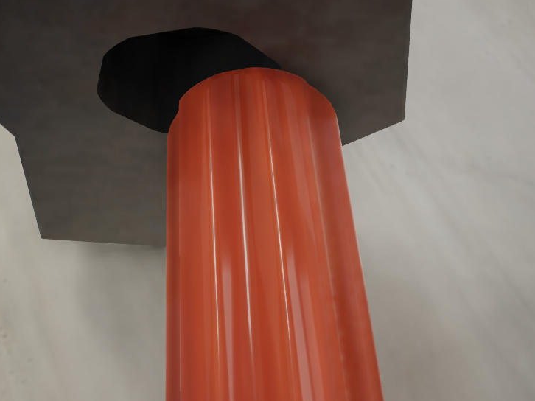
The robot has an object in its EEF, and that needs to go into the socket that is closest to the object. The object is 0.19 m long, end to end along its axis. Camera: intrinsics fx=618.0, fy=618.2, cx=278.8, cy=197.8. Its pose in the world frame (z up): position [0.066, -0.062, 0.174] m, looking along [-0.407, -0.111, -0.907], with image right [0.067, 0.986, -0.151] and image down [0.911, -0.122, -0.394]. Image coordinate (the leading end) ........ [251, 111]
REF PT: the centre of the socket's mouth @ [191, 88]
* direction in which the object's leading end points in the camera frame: [-0.09, -0.86, 0.51]
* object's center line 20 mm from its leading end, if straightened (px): [256, 215]

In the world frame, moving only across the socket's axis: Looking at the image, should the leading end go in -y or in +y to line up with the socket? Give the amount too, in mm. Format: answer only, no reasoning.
10.3 mm -y
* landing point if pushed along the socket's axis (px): [249, 86]

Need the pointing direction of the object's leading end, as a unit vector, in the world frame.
[-0.99, -0.04, -0.11]

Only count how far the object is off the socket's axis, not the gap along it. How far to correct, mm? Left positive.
10.4 mm

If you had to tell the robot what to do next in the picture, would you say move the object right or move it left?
I'd say move it left.
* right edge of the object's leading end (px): [323, 109]

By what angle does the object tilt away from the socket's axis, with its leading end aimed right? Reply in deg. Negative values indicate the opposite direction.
-1
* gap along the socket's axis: 5.4 mm

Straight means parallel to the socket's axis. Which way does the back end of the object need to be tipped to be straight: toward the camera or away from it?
The back end needs to be tipped away from the camera.

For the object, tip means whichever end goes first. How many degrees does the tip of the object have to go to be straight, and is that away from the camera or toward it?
7°, toward the camera

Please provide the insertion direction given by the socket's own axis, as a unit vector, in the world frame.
[-1.00, 0.00, 0.00]

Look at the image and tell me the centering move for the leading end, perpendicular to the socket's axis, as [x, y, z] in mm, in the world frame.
[0.0, -10.3, 1.9]
